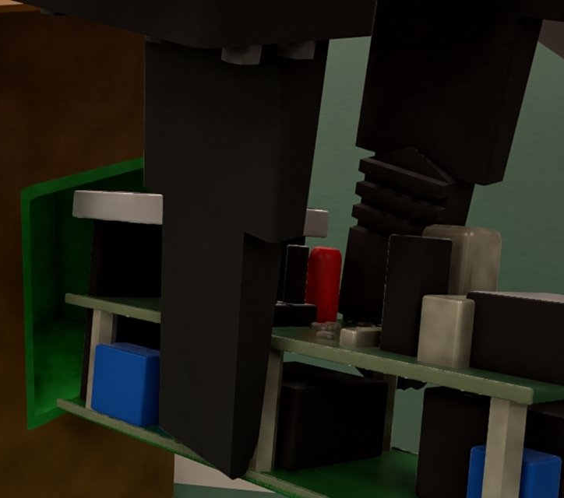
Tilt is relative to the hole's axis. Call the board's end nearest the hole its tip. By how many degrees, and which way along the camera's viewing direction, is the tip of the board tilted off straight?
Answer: 15° away from the camera
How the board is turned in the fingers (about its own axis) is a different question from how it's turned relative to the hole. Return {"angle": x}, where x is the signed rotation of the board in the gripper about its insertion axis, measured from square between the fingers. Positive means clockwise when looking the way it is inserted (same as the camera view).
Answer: {"angle": 14}
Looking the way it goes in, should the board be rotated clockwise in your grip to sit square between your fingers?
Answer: No
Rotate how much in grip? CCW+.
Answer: +14°
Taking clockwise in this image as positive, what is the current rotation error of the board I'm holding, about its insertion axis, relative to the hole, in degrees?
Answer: +15°
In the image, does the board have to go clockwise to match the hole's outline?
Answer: No.
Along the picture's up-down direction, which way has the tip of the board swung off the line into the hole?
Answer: Downward
